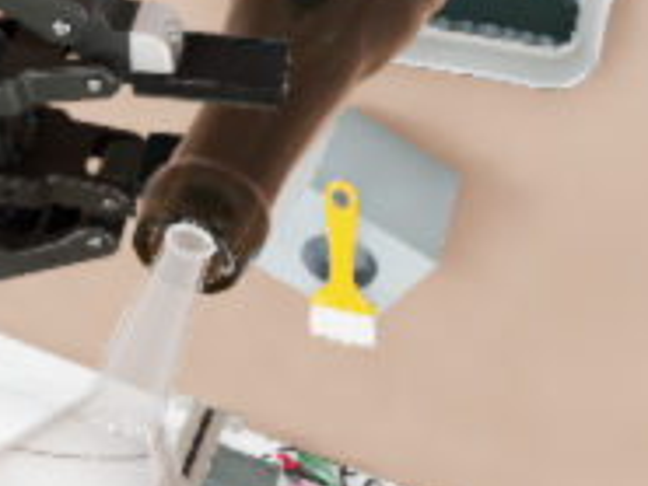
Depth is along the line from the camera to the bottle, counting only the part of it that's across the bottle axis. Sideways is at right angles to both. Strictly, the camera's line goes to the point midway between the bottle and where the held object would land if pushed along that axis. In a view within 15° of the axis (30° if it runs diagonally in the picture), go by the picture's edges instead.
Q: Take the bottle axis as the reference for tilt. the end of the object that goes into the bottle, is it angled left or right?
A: left

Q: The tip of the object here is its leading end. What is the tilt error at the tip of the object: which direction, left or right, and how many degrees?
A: Left, 4°

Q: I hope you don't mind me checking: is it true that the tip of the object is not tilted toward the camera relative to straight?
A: No

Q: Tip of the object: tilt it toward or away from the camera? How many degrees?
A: Away, 2°

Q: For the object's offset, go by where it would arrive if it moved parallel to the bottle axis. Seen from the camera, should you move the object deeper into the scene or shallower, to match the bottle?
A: Deeper

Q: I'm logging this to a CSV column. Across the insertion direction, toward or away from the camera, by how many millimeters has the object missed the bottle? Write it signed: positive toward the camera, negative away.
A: 10

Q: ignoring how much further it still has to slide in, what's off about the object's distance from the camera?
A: it's too close
